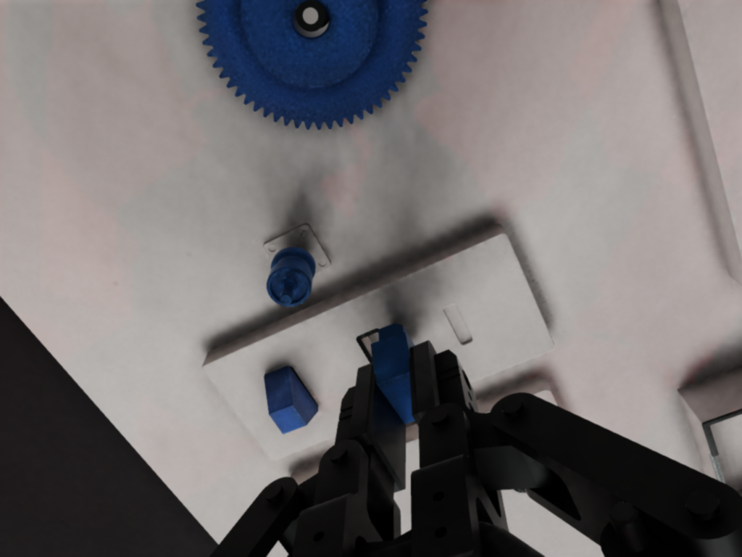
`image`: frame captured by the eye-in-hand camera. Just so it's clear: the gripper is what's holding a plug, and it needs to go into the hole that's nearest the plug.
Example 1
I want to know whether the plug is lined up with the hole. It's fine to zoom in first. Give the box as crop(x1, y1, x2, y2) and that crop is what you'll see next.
crop(320, 250, 490, 420)
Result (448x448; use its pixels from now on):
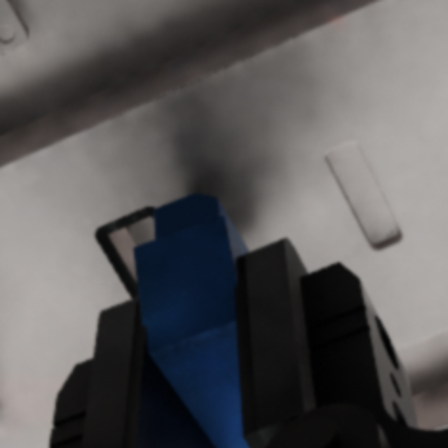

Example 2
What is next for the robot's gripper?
Tilt the plug's back end 2° left and 9° closer to the camera, pivoting on its leading end. Shift the plug 5.4 mm left and 7.8 mm farther from the camera. Then slide it straight in.
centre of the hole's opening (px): x=170, y=273
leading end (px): x=208, y=241
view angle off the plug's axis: 42°
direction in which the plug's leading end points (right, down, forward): [-0.06, -0.59, 0.81]
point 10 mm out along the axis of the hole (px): x=172, y=317
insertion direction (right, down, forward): [-0.01, -0.45, 0.89]

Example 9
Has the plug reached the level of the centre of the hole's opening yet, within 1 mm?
no
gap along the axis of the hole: 5.0 mm
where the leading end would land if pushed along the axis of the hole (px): x=206, y=221
